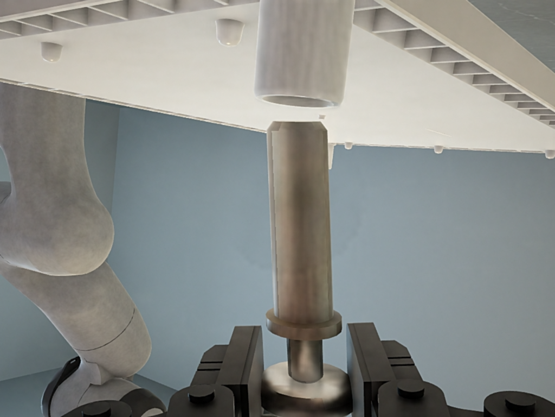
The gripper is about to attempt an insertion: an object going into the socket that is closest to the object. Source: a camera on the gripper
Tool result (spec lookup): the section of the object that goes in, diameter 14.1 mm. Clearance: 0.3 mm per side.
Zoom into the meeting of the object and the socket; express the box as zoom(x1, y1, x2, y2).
zoom(130, 70, 410, 350)
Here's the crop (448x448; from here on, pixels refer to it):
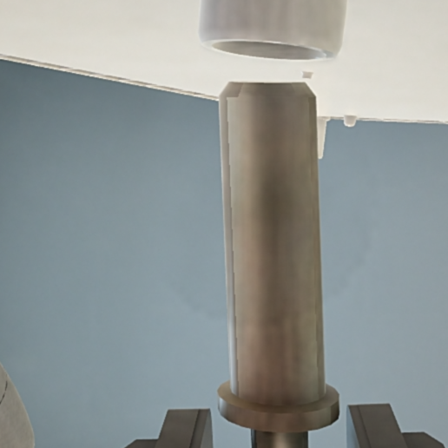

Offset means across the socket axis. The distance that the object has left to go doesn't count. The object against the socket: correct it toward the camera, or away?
toward the camera

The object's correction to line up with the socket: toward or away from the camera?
Toward

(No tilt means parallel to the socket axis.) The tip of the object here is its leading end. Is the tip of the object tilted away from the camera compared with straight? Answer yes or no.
no

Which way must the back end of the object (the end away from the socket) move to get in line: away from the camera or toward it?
Toward it

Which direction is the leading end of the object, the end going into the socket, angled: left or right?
left

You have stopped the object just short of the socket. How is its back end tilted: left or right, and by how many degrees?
Right, 6°

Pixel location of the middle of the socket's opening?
(268, 50)

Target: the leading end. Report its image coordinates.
(266, 79)

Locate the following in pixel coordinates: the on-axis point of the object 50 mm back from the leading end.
(267, 406)

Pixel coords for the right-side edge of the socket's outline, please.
(324, 55)

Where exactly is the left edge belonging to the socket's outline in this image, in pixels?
(213, 45)

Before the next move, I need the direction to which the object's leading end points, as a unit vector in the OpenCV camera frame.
[-0.01, -0.97, -0.24]

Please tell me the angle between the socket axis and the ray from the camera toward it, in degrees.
82 degrees

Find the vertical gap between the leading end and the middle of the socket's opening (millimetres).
3.7 mm

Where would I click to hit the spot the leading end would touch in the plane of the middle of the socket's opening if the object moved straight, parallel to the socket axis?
(269, 52)
